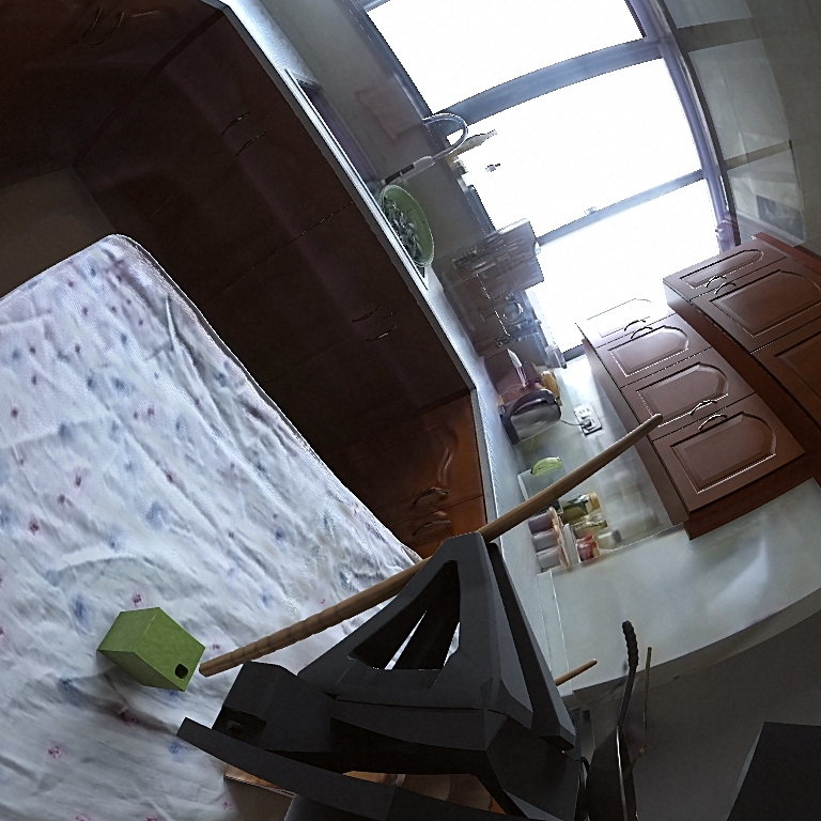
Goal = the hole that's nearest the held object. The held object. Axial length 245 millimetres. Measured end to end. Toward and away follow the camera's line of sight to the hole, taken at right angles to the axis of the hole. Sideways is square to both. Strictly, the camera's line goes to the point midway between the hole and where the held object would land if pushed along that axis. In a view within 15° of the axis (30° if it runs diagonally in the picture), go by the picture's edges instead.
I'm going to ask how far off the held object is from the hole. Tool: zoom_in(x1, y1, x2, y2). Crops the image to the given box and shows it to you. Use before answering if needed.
zoom_in(150, 610, 260, 720)
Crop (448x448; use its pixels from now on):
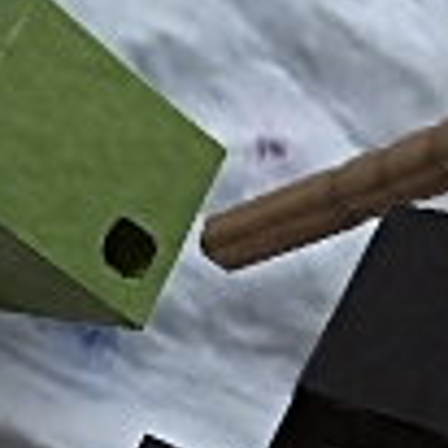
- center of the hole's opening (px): (129, 249)
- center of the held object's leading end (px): (220, 244)
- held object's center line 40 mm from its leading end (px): (417, 167)
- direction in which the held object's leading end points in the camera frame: [-0.83, 0.55, 0.13]
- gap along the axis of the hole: 15.3 mm
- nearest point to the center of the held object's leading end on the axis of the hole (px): (191, 253)
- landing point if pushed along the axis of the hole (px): (157, 241)
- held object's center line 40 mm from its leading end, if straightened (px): (417, 247)

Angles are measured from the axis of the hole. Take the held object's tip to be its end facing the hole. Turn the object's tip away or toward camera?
away

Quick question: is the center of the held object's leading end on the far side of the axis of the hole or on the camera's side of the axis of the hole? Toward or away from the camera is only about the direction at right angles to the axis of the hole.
far side

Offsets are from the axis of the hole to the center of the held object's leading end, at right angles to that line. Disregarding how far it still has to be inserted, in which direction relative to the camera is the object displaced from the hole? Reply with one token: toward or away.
away

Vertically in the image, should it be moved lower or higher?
Lower

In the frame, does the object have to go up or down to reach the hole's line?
It has to go down in the frame.
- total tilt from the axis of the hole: 15°
